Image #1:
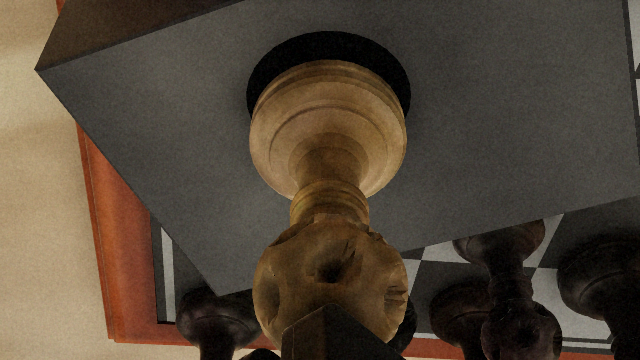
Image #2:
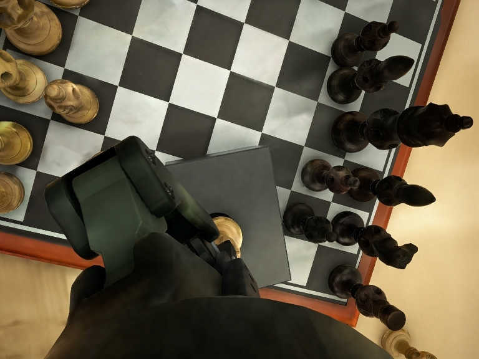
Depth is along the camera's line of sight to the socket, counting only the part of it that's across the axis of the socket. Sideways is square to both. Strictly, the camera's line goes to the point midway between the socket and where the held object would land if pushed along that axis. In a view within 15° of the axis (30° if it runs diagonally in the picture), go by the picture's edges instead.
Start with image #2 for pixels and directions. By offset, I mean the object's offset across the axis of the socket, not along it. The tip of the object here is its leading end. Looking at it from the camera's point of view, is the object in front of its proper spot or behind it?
behind
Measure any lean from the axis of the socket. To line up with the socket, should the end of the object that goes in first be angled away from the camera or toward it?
toward
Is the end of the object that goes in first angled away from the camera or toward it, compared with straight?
away
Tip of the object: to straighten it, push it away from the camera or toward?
Toward
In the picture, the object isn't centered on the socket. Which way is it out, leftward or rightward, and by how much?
Rightward, 2.0 mm
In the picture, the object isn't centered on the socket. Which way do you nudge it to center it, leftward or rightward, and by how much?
Leftward, 2.0 mm
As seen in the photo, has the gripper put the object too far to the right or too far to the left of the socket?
It has put it too far to the right.
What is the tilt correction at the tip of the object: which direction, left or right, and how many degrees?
Left, 6°
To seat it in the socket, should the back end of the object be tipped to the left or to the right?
right
